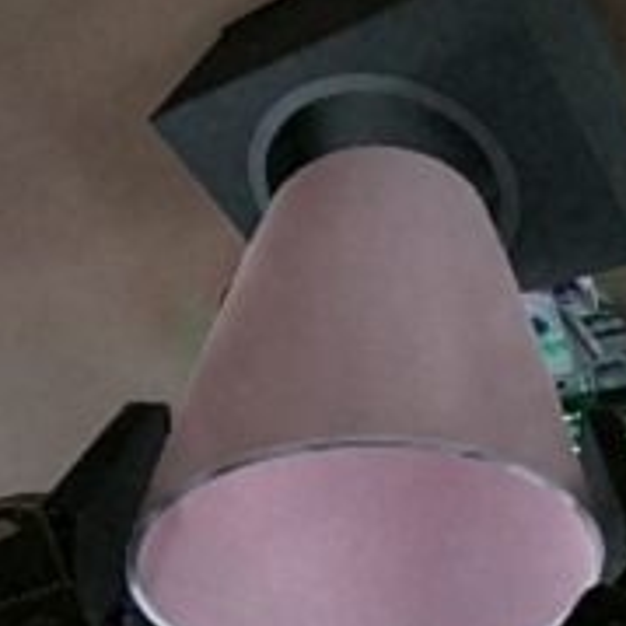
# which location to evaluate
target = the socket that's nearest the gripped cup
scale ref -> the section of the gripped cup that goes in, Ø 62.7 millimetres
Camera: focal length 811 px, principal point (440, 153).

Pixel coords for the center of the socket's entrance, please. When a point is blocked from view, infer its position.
(381, 196)
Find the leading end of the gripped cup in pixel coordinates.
(378, 231)
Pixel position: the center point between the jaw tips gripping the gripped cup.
(382, 437)
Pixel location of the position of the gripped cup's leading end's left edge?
(270, 208)
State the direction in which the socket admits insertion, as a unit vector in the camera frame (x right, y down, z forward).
[0.18, -0.57, 0.80]
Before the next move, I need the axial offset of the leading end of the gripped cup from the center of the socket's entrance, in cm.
1.82
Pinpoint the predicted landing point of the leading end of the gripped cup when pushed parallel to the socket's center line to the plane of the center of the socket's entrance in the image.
(395, 186)
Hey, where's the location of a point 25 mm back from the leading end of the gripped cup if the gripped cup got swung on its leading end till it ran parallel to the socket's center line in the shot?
(351, 305)
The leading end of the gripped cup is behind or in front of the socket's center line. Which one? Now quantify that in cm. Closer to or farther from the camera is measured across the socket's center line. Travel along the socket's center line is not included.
0.47 cm in front
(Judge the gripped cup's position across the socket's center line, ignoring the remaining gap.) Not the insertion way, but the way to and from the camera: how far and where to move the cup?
4.7 mm farther from the camera
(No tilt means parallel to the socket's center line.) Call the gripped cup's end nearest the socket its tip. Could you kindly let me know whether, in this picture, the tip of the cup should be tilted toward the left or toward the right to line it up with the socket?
The tip should be tilted toward the right.
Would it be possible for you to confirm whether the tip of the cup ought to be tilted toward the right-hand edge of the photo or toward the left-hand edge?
It ought to be tilted toward the right-hand edge.
